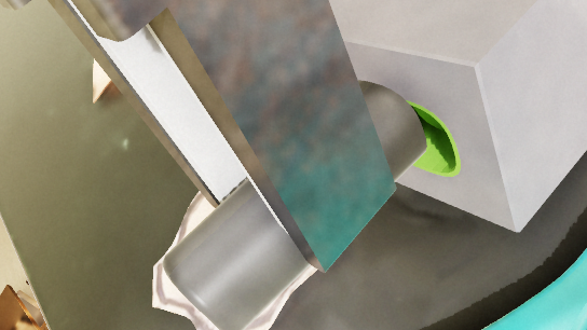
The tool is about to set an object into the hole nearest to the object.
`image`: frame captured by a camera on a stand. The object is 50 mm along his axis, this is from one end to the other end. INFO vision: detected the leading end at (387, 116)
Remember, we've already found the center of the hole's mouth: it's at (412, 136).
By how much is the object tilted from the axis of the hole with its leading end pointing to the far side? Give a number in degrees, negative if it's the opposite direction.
1

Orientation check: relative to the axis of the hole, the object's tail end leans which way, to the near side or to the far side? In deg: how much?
Near side, 1°

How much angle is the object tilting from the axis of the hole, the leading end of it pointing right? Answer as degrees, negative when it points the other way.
1

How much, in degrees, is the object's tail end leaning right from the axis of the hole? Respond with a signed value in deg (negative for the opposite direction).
-1

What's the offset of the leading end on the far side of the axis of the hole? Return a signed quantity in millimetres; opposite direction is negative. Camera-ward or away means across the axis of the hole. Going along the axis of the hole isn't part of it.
-6.2

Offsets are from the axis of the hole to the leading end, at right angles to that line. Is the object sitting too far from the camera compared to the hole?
No

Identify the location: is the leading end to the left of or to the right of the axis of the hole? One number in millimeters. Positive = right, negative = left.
-6.2

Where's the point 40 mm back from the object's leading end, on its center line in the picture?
(234, 264)

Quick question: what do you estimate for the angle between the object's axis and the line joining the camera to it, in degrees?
61°

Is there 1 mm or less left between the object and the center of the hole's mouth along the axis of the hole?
No

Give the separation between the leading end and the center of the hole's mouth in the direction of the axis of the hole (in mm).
3.8 mm

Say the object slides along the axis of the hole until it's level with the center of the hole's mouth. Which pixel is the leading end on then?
(400, 103)
